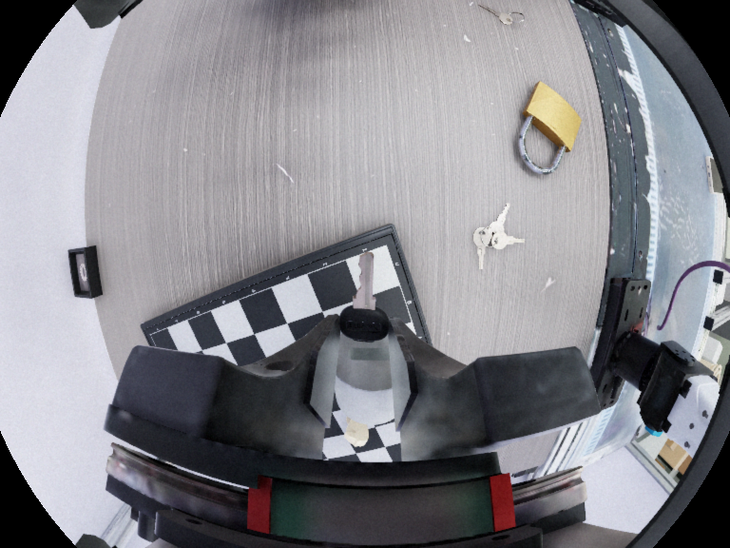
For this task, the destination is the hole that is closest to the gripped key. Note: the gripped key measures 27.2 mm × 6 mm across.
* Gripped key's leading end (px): (363, 338)
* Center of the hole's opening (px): (373, 354)

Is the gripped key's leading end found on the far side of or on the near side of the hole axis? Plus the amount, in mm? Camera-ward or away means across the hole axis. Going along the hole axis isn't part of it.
Far side, 0.3 mm

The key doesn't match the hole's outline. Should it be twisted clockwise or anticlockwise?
anticlockwise

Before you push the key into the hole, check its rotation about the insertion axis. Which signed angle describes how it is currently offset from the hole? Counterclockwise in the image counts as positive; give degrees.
-5°
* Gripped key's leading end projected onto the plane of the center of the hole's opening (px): (364, 353)
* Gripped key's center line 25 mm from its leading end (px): (364, 312)
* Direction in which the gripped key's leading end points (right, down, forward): [-0.01, 0.71, 0.70]

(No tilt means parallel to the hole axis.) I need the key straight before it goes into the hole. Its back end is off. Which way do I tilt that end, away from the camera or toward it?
Away from the camera.

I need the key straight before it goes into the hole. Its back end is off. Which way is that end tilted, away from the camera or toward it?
Toward the camera.
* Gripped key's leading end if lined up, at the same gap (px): (373, 338)
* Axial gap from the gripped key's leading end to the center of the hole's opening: 14.4 mm

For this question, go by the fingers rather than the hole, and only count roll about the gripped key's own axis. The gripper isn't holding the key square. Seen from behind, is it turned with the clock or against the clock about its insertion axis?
It's turned with the clock.

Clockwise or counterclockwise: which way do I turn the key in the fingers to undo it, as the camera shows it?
counterclockwise
